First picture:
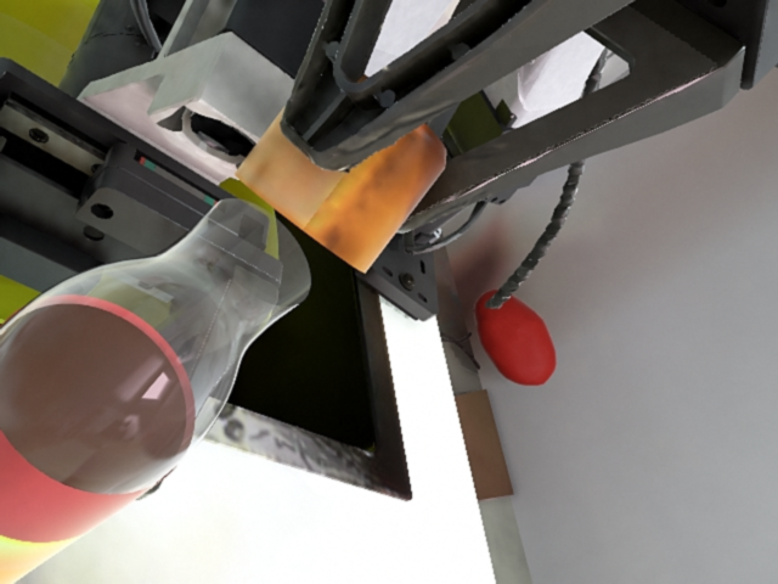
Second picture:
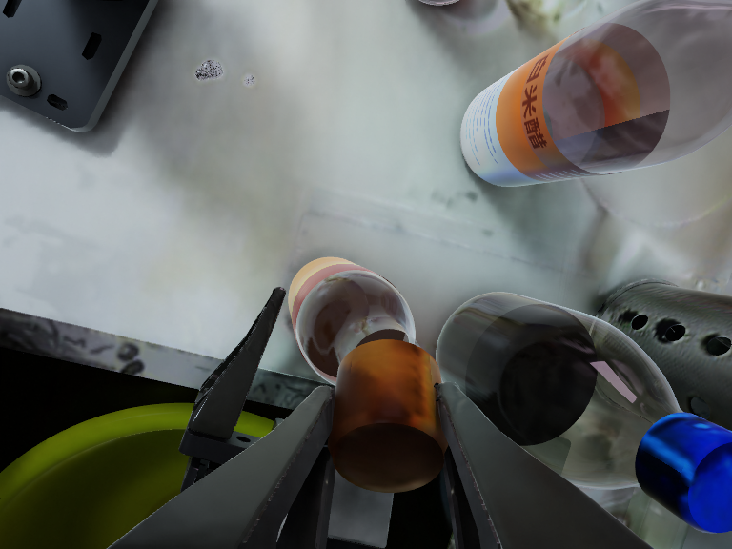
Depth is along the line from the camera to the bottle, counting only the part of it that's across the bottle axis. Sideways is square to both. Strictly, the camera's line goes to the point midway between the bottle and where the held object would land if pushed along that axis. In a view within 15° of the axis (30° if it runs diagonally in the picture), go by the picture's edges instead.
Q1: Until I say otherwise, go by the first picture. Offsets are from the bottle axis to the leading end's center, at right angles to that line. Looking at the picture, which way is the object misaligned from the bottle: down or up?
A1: Down
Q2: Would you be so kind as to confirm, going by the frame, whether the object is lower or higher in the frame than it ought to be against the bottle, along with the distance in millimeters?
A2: Lower, 1.0 mm
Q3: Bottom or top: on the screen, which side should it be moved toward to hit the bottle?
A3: top
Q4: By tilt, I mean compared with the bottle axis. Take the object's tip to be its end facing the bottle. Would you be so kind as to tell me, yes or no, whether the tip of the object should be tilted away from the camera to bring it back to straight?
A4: Yes
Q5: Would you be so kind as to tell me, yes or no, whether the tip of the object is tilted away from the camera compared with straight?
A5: No
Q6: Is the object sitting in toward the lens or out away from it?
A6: out
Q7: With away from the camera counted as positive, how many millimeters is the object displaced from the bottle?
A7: 2.0 mm
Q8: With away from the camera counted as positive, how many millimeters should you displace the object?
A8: -2.0 mm
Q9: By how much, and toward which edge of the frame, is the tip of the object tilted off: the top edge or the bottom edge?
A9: 11.8° toward the bottom edge
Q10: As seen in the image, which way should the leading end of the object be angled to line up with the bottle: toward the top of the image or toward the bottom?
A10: top
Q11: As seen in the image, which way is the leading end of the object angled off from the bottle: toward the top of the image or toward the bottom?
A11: bottom
